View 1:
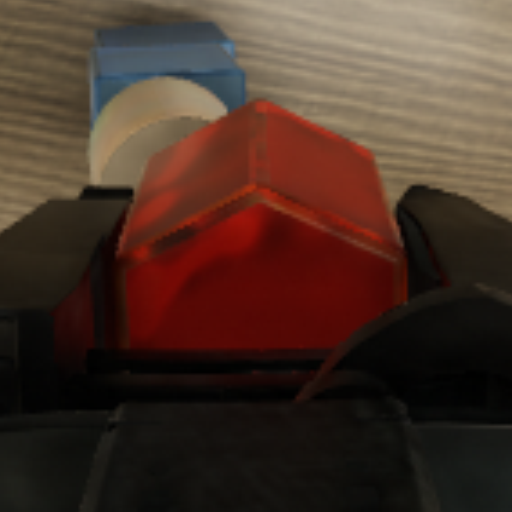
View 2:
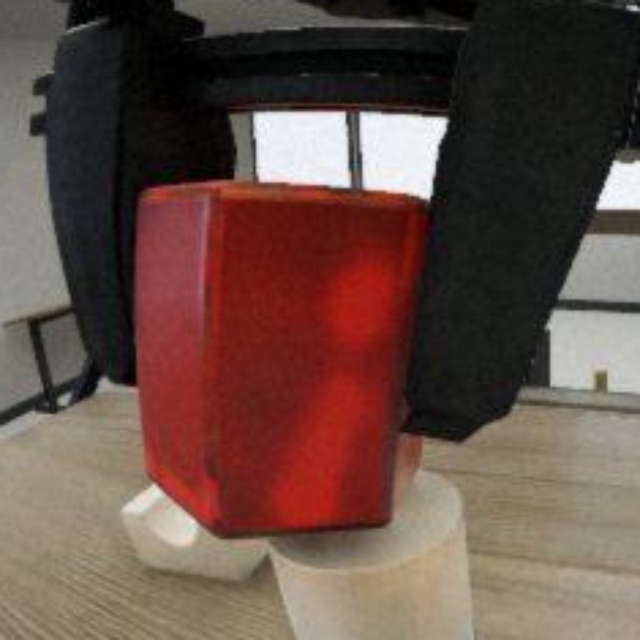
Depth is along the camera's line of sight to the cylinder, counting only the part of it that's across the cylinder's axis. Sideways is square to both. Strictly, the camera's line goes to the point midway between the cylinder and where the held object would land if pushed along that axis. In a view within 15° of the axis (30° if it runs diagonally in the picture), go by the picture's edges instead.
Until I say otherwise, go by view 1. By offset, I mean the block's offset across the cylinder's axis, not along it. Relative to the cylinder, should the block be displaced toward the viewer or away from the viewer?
Toward the viewer
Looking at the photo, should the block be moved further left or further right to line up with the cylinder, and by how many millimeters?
Further left, 10.2 mm
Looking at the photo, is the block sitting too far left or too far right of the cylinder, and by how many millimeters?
Too far right, 10.2 mm
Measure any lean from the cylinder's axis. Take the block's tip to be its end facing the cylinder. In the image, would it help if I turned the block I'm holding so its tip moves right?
No
